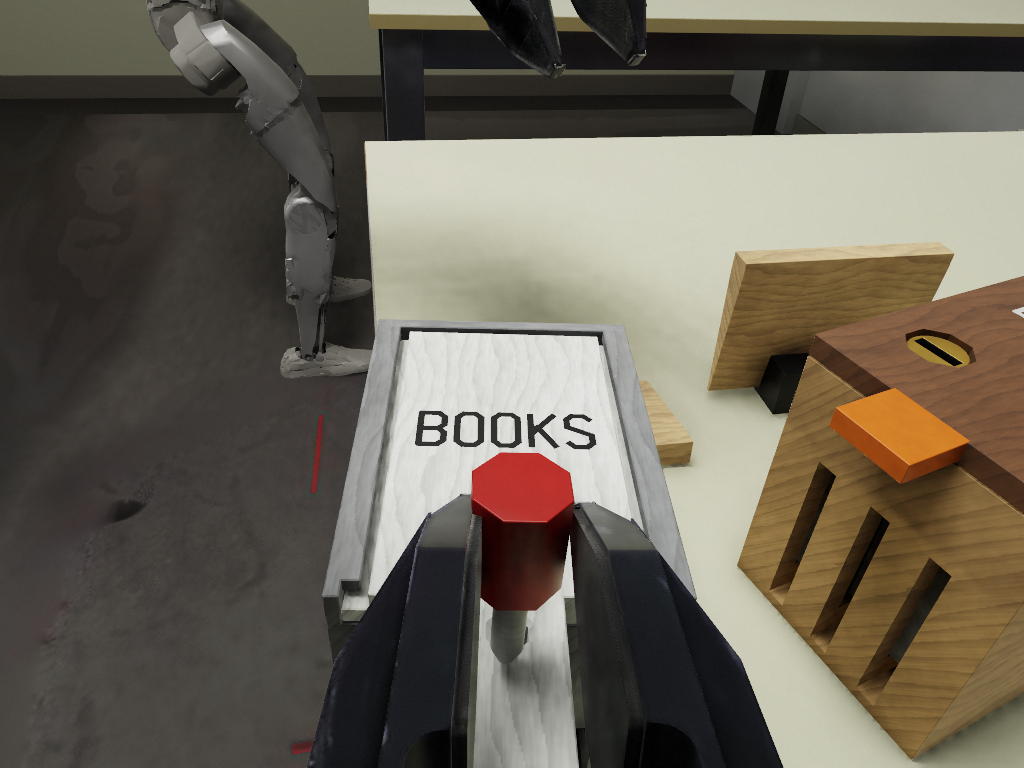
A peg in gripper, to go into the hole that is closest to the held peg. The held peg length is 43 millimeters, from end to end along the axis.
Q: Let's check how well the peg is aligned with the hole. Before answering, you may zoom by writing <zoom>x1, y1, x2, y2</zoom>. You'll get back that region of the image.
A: <zoom>390, 538, 620, 768</zoom>
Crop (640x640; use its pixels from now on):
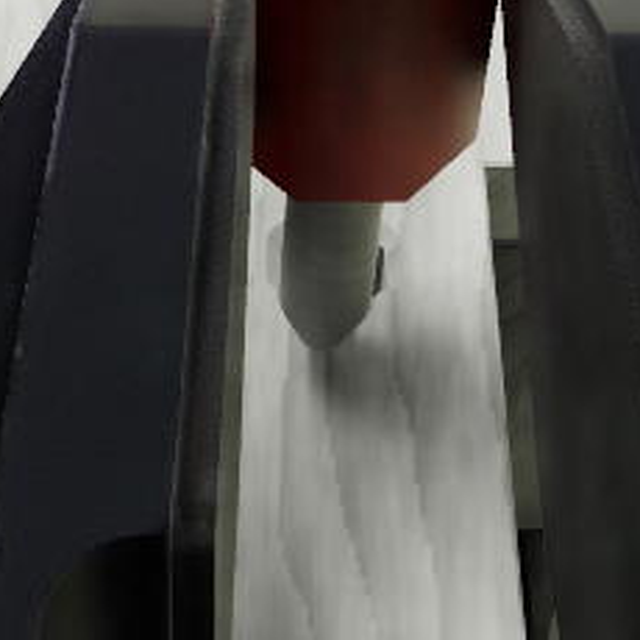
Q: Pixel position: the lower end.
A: (321, 332)
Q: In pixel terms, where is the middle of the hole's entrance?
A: (333, 258)
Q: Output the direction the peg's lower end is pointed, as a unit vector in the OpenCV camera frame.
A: [-0.06, 0.81, 0.59]
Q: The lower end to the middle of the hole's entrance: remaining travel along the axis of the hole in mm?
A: 2.3 mm
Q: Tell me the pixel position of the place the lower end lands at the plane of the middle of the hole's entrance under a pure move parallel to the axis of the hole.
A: (320, 353)
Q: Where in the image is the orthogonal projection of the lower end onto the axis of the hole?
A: (334, 237)
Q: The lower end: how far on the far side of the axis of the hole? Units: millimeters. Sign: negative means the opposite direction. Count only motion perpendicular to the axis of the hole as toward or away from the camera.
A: -7.3
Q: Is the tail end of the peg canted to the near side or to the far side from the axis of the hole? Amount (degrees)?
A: 1 deg to the far side
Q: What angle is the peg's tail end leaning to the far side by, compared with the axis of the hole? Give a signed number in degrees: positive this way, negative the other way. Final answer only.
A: 1
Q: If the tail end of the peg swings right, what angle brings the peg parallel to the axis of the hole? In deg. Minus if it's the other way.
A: -1
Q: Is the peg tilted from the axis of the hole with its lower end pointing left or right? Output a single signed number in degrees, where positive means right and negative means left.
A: -1
